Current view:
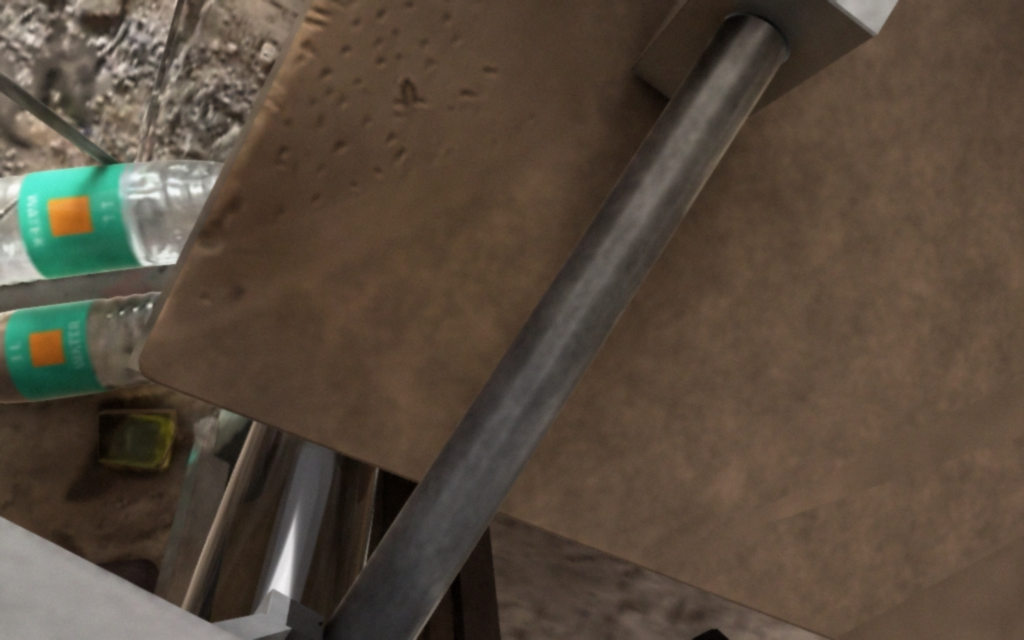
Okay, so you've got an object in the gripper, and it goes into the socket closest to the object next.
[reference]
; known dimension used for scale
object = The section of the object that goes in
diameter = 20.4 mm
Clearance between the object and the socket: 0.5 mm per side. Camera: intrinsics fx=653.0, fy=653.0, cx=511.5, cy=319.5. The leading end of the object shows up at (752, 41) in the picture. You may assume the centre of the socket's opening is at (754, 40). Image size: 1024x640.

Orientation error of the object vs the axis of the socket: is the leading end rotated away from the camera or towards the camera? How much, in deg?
1 degree away

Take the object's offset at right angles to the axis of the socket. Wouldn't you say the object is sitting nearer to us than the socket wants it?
Yes

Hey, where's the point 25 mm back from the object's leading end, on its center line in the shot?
(706, 112)

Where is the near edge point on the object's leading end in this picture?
(766, 19)

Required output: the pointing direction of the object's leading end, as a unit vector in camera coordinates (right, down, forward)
[0.55, -0.83, 0.12]

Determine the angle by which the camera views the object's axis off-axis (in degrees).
54

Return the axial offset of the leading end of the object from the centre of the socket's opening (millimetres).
3.2

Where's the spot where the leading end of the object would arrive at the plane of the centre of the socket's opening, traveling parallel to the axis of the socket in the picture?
(758, 32)

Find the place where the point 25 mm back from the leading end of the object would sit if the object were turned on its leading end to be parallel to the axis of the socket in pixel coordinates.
(706, 113)
